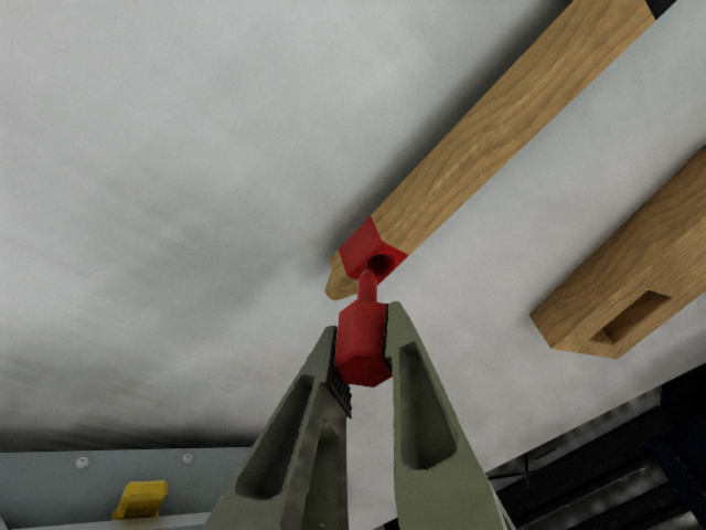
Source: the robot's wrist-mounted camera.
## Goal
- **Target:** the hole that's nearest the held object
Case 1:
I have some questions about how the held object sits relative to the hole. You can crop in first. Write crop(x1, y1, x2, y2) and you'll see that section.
crop(300, 220, 430, 350)
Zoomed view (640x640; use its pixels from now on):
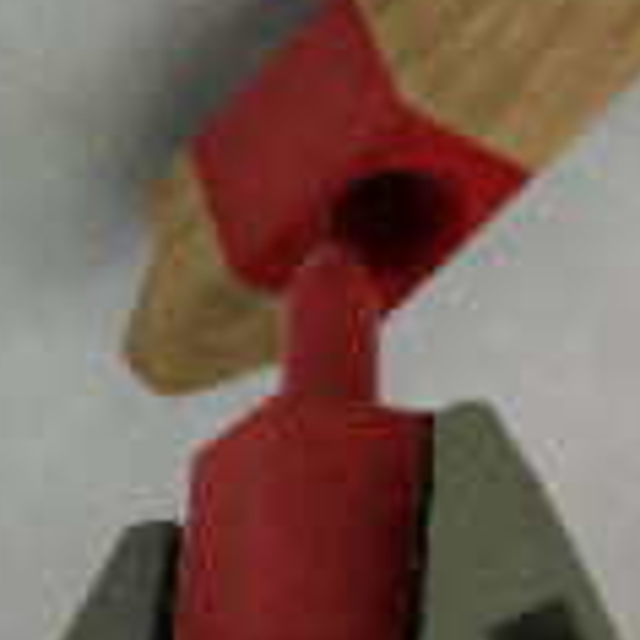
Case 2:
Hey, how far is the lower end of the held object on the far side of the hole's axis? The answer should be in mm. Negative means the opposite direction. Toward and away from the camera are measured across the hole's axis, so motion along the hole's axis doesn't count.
-5
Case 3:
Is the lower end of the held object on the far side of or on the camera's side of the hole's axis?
Camera's side
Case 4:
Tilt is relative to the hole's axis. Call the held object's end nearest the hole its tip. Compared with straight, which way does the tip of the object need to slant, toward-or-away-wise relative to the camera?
Toward the camera
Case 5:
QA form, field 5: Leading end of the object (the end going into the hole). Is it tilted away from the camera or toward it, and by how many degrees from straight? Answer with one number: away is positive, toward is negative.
8°
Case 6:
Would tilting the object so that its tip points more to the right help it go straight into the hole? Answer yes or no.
no
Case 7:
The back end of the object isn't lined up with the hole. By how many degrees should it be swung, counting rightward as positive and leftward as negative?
+15°
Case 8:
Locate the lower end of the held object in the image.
[332, 253]
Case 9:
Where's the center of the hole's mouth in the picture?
[388, 227]
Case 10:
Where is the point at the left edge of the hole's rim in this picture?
[319, 254]
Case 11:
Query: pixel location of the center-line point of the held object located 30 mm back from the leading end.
[325, 566]
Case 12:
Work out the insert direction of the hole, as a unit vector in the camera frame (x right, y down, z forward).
[-0.24, -0.69, 0.69]
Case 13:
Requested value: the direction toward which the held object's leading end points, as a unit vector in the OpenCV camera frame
[0.04, -0.67, 0.74]
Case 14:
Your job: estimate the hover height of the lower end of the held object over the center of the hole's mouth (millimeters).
5 mm
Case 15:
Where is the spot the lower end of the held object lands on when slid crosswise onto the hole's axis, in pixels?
[407, 272]
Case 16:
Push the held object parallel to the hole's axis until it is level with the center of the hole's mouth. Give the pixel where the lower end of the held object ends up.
[315, 207]
